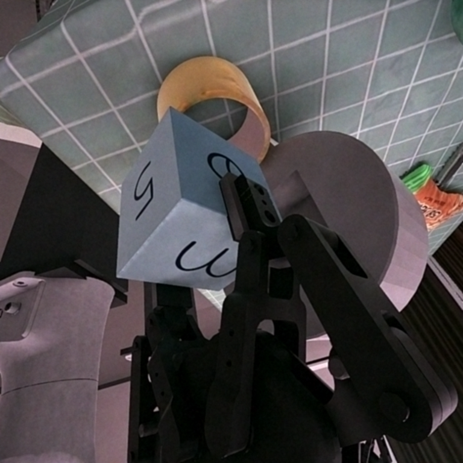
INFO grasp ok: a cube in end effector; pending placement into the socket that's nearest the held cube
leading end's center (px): (238, 224)
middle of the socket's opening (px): (280, 229)
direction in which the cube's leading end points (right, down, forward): [0.75, 0.25, 0.62]
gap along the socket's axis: 39 mm
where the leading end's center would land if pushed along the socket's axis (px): (274, 237)
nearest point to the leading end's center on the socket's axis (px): (244, 215)

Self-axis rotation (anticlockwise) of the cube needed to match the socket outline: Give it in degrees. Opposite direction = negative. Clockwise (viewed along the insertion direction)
0

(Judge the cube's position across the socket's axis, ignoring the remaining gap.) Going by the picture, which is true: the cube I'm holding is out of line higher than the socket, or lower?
lower

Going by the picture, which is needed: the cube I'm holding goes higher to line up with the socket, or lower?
higher

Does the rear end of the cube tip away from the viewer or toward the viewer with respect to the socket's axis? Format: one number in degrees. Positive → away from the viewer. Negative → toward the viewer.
0

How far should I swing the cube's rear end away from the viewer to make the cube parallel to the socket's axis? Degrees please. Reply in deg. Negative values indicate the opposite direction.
0

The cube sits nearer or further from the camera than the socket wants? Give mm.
Further, 3 mm.

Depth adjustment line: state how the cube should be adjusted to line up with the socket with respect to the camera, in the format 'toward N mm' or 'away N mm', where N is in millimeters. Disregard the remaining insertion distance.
toward 3 mm
